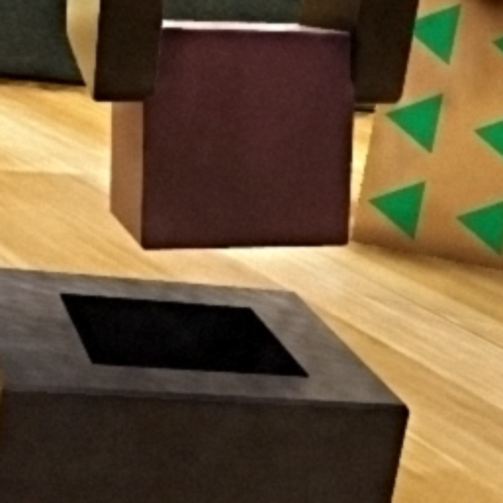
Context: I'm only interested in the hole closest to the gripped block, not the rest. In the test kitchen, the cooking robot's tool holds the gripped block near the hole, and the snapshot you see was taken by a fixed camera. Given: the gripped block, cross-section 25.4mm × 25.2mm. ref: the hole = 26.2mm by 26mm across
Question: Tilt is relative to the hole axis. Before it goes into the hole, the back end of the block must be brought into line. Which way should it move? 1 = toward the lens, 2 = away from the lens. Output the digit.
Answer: 1
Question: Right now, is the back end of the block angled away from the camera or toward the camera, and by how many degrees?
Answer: Away from the camera, 3 degrees
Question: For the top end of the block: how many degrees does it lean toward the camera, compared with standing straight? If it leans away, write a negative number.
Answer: -3°
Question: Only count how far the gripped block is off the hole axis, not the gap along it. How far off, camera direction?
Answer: 6.5 mm too far from the camera.
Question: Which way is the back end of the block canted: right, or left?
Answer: It's canted left.
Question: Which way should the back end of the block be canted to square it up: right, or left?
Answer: It should be canted right.
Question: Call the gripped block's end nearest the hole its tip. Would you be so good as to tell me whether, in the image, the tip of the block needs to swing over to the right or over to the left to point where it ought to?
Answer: It needs to swing 8° over to the left.
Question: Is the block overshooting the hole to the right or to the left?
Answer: right
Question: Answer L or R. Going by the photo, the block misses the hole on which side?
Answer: R
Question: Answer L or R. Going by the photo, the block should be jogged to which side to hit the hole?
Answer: L
